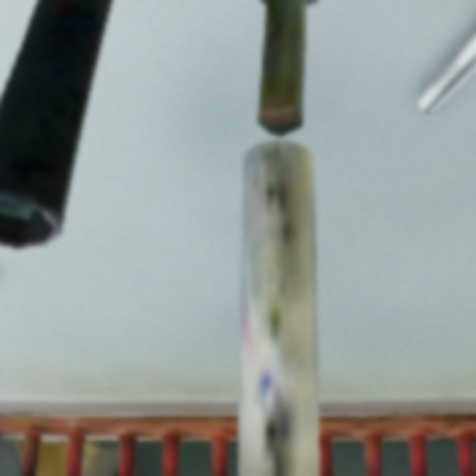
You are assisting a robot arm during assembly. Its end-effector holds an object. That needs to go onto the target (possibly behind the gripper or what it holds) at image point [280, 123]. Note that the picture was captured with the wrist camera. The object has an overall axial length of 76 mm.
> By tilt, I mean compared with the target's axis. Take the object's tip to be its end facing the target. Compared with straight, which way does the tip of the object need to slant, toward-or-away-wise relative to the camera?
Away from the camera

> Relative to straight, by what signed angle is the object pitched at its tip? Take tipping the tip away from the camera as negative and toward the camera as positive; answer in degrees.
+6°

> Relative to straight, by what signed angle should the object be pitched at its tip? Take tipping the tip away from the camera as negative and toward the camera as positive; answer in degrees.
-6°

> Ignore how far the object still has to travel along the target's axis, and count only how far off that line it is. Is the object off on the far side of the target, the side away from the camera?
Yes

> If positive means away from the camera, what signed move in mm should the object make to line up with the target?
-2.7 mm
